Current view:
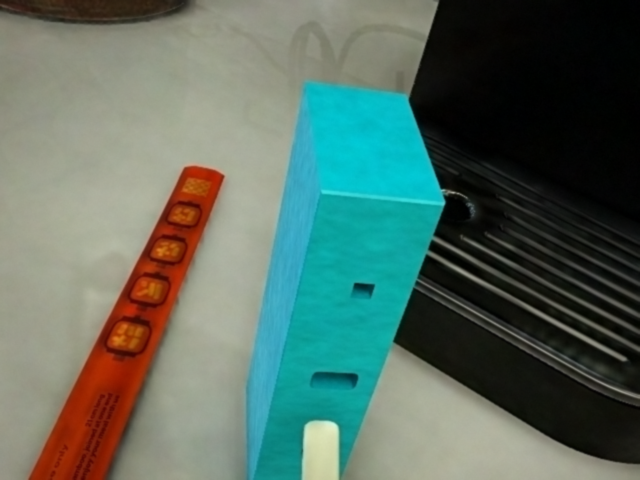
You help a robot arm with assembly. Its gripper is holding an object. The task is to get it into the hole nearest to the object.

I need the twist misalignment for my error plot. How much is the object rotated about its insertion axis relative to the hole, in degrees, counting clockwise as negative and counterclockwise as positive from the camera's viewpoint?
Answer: 10°
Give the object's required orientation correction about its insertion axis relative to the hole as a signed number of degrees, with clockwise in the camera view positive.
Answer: 10°
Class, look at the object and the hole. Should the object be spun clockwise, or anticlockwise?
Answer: clockwise
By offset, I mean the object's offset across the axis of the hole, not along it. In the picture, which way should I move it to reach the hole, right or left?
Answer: right
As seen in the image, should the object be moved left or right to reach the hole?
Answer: Right
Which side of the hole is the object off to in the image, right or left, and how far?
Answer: Left, 5 mm
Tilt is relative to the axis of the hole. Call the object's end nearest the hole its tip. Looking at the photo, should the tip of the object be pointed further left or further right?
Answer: It should be pointed further left.
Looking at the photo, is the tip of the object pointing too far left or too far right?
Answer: It's pointing too far right.
